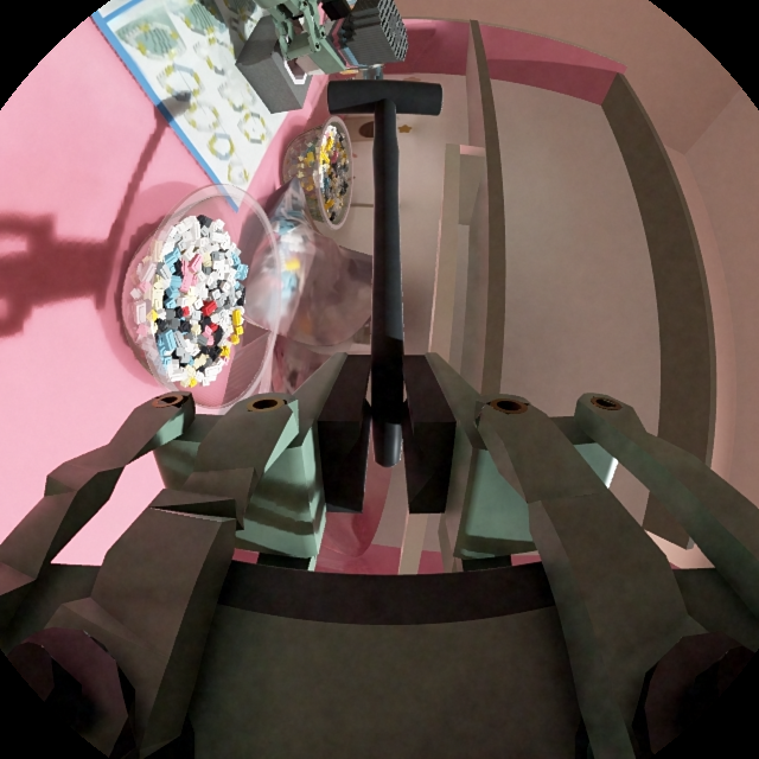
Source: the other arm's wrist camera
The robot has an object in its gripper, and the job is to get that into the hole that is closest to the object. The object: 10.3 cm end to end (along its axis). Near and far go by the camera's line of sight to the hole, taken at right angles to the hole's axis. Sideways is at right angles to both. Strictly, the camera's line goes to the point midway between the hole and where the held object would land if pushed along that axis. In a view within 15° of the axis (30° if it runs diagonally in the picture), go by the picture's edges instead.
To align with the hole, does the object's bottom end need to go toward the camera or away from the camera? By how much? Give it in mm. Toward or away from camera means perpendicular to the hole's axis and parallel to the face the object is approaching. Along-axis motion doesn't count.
Can't tell exactly from this view: somewhere between 13.0 mm toward and 2.0 mm away. I'd look again from closer, or from another side.

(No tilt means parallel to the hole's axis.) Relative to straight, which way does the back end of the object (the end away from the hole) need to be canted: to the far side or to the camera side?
Far side

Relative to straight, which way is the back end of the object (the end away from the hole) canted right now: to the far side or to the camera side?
Camera side

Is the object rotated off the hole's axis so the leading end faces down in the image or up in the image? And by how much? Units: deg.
Down, 7°

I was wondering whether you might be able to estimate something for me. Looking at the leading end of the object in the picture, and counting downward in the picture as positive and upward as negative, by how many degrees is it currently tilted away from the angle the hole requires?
+7°

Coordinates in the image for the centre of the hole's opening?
(297, 55)

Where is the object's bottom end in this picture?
(308, 53)

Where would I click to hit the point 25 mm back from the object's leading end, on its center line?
(328, 48)

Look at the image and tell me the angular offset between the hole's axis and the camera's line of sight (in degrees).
68°

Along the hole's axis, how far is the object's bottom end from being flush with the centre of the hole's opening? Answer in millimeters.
12.3 mm

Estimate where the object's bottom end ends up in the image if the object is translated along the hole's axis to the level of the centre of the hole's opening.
(298, 55)
